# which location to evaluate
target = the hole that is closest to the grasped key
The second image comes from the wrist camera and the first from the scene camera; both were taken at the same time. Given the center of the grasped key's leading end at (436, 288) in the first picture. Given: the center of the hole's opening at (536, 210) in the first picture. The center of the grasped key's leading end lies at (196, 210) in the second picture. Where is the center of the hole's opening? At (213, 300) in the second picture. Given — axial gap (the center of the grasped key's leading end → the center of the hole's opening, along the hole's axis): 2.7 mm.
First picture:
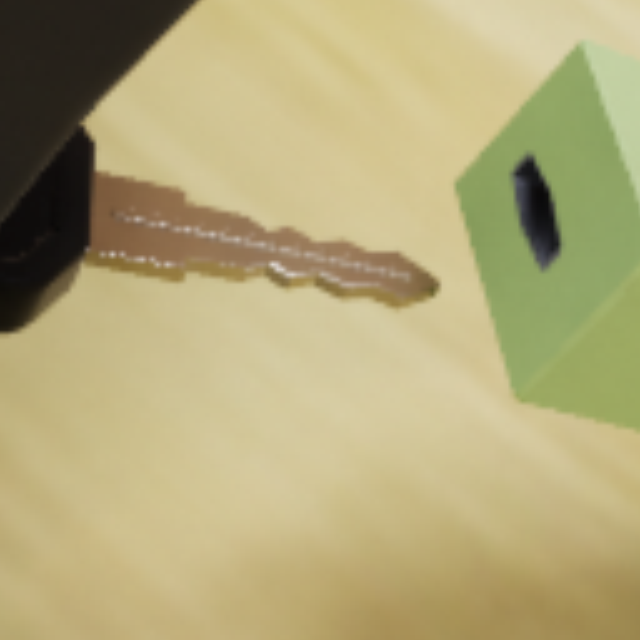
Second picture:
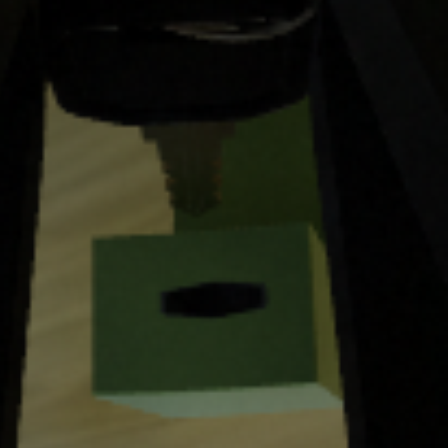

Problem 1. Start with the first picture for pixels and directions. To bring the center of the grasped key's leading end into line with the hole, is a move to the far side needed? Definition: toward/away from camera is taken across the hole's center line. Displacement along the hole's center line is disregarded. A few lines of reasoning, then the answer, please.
Leading end at (436, 288), hole at (536, 210)
Gap along the axis ≈ 2.7 mm
Pushed straight in, it lands at (467, 297)
Its miss has a component of 37.3 px to the far side
Scale that way ≈ 7.73 px/mm
Offset = 37.3 / 7.73 = 4.8 mm
Answer: no
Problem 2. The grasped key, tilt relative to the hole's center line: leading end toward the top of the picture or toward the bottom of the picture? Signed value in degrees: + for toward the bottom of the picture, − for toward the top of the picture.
-4
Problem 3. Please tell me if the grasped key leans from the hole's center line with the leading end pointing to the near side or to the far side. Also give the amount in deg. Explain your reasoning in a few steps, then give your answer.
If it were straight, the grasped key would be seen about 58° from end-on
It's seen about 71° from end-on
Its back end leans 71 - 58 = 13° to the far side, so its leading end points to the near side
Answer: near side, 13°
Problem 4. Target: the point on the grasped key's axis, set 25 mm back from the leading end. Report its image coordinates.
(76, 213)
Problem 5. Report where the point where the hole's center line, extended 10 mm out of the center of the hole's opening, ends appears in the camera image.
(420, 172)
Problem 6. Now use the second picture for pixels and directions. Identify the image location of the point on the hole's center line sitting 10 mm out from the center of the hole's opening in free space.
(196, 286)
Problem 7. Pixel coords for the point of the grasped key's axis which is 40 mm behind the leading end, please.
(176, 9)
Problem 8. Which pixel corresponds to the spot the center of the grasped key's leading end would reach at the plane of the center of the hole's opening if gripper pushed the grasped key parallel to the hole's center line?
(200, 215)
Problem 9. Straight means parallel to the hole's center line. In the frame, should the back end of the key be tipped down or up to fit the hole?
down
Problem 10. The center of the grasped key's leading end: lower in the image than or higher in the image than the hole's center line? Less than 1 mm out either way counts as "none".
higher
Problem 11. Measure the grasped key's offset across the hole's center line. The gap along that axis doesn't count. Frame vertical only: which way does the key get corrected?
Toward the bottom
